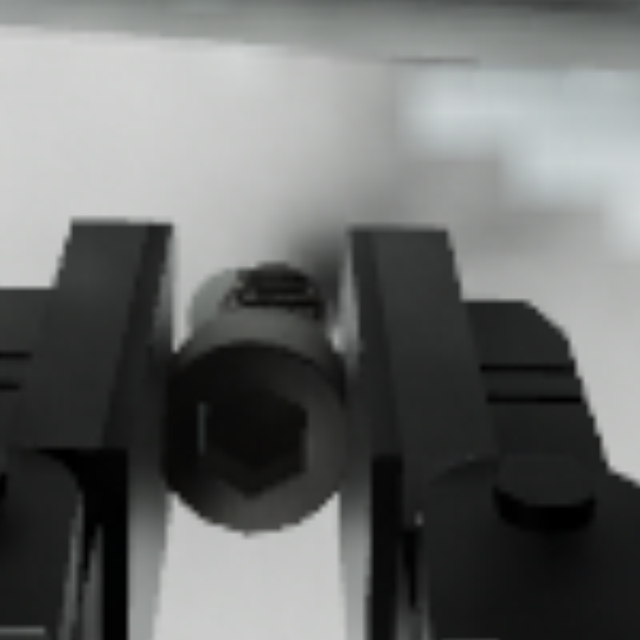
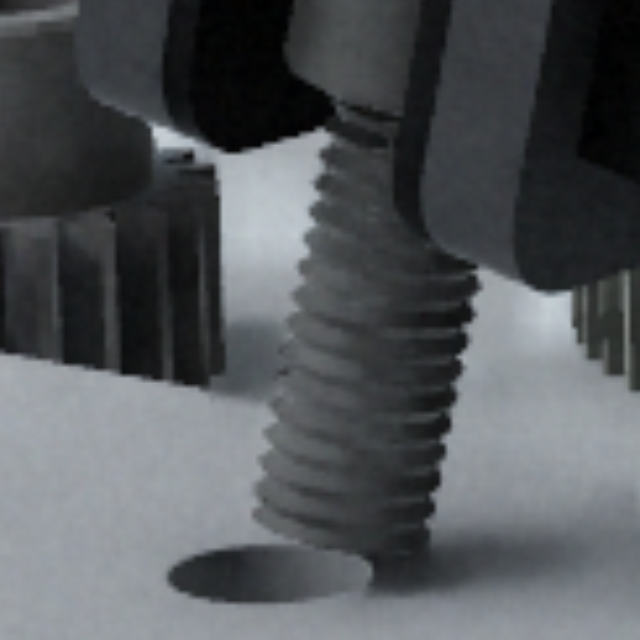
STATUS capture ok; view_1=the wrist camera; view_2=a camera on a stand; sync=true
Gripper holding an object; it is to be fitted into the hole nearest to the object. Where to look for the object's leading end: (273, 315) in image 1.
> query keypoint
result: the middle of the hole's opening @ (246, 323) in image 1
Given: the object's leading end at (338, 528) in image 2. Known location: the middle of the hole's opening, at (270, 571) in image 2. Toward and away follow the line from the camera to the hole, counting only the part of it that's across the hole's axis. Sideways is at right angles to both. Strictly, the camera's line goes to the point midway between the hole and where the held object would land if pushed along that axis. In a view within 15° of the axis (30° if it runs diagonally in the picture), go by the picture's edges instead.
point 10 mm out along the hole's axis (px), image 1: (215, 381)
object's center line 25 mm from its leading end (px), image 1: (254, 422)
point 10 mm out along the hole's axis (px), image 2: (262, 355)
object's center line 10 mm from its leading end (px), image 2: (381, 313)
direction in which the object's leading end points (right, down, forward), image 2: [-0.19, 0.94, 0.29]
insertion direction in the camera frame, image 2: [0.03, 0.95, 0.32]
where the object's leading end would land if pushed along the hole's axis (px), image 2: (339, 569)
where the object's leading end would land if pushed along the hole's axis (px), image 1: (278, 304)
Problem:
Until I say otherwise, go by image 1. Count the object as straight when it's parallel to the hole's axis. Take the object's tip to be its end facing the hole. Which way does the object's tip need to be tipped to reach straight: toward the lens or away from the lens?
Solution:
Toward the lens, by 12°.
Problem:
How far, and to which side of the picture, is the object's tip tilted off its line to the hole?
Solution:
5° to the left
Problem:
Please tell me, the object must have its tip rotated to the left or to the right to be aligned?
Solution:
To the right.
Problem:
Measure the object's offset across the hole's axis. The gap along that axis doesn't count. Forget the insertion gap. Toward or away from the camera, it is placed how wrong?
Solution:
Too much toward the camera
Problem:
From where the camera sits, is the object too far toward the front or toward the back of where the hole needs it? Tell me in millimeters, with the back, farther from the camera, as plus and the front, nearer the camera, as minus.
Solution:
-3 mm
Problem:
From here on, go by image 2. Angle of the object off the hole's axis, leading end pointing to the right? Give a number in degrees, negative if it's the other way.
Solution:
-13
